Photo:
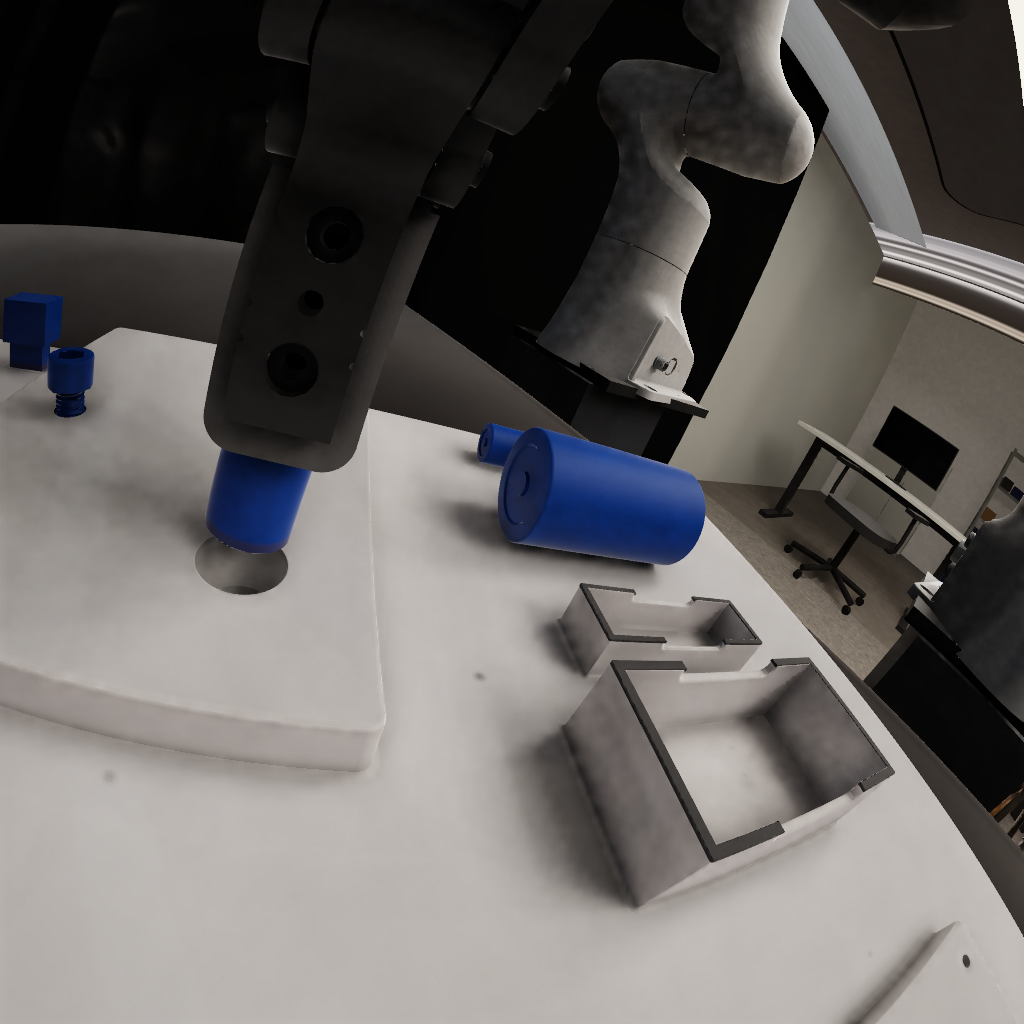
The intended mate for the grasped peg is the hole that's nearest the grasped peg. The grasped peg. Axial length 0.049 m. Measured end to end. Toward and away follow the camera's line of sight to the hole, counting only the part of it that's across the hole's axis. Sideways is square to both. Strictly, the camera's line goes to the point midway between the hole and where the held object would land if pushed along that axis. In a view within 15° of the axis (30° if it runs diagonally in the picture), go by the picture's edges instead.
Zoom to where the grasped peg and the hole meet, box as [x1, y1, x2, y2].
[170, 440, 370, 640]
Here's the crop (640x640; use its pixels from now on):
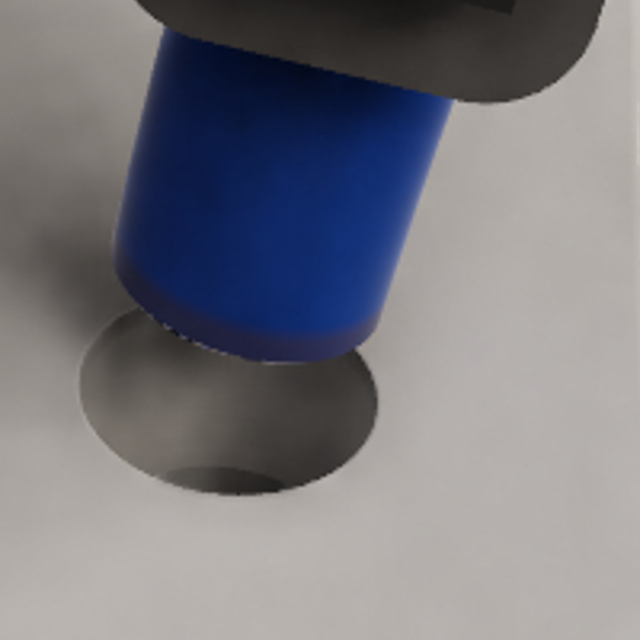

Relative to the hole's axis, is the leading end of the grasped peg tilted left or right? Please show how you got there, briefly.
Leading end at (245, 280)
10 mm back along its center line: (289, 126)
If it were straight, that would be at (262, 126)
The difference has a component of 26.8 px right
At about 18.19 px/mm, that's 26.8 / 18.19 = 1.5 mm
Its top leans asin(1.5 / 10) = 9° that way, so its leading end points left
Final answer: left

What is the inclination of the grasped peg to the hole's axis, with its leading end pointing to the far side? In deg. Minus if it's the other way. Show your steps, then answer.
If it were straight, the grasped peg would be seen about 54° from end-on
It's seen about 58° from end-on
Its top leans 58 - 54 = 4° to the far side, so its leading end points to the near side
Final answer: -4

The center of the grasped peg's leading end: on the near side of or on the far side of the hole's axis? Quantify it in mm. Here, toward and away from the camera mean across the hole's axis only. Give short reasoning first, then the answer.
Leading end at (245, 280), hole at (228, 385)
Gap along the axis ≈ 3.3 mm
Pushed straight in, it lands at (241, 326)
Its miss has a component of 59.7 px to the far side
Scale that way ≈ 11.27 px/mm
Offset = 59.7 / 11.27 = 5.3 mm
Final answer: far side, 5.3 mm
